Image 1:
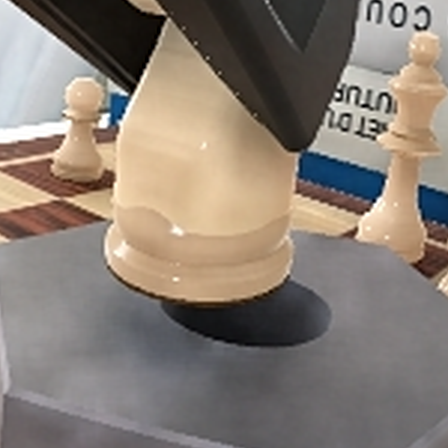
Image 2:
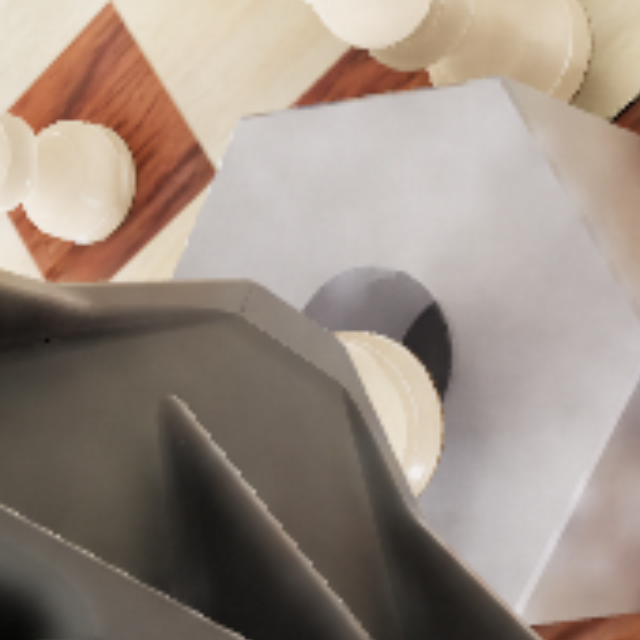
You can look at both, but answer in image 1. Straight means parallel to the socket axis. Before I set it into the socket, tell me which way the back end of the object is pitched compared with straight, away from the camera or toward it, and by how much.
Toward the camera by 3°
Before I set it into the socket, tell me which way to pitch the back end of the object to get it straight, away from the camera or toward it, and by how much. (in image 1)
Away from the camera by 3°
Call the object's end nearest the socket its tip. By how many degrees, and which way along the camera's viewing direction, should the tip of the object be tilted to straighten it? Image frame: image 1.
3° toward the camera
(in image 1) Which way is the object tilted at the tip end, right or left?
Right
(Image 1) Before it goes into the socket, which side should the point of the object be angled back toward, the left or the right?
It should be angled back toward the left.
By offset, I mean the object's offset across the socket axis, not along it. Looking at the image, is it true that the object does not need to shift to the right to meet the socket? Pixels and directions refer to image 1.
No
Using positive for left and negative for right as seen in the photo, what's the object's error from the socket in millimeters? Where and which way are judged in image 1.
+5.4 mm
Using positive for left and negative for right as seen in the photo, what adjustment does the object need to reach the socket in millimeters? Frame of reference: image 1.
-5.4 mm
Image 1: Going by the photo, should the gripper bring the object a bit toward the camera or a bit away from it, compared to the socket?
A bit away from the camera, 4.9 mm.
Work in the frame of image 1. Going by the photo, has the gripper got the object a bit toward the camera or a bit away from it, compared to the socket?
A bit toward the camera, 4.9 mm.
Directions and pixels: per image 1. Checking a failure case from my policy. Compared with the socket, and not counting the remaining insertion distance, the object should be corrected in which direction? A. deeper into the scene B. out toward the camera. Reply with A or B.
A
